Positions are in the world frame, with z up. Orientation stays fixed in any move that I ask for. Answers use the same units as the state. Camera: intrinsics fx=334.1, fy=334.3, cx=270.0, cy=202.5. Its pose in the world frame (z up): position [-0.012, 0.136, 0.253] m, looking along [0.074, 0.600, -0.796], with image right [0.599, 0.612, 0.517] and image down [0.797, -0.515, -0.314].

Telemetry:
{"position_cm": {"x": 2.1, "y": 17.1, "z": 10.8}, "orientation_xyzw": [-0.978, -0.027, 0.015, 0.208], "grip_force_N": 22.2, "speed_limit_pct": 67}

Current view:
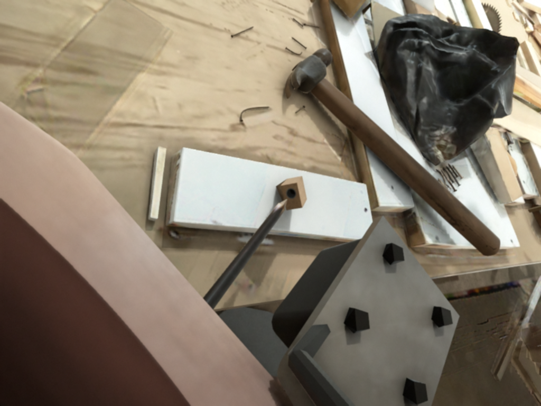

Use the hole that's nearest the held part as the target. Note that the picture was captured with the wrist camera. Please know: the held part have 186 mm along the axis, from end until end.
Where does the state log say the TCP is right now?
{"x": 2.1, "y": 17.1, "z": 10.8}
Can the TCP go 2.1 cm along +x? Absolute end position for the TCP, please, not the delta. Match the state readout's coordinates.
{"x": 4.2, "y": 17.1, "z": 10.8}
